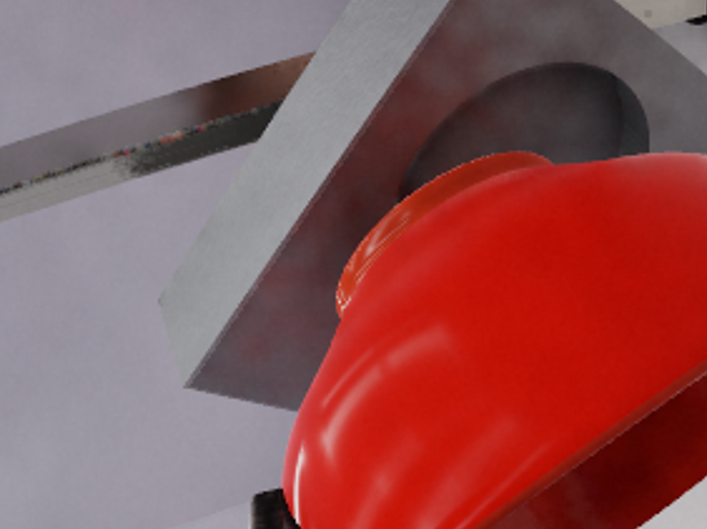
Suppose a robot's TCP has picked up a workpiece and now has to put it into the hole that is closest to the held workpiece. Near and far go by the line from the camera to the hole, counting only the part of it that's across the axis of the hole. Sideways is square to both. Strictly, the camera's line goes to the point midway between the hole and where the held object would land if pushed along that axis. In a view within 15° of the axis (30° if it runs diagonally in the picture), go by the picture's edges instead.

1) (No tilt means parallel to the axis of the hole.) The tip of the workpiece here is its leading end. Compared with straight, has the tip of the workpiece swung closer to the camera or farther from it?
closer
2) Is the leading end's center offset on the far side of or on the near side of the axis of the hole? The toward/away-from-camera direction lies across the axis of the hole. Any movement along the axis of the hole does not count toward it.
near side
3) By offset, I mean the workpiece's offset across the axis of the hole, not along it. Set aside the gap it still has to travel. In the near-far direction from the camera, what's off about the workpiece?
It's too near the camera.
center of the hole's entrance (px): (528, 195)
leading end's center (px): (450, 246)
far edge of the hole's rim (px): (579, 268)
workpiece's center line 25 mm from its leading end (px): (523, 348)
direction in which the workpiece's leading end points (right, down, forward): [-0.48, -0.70, 0.53]
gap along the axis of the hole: 11.8 mm
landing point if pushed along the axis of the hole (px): (425, 210)
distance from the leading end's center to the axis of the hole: 23.9 mm
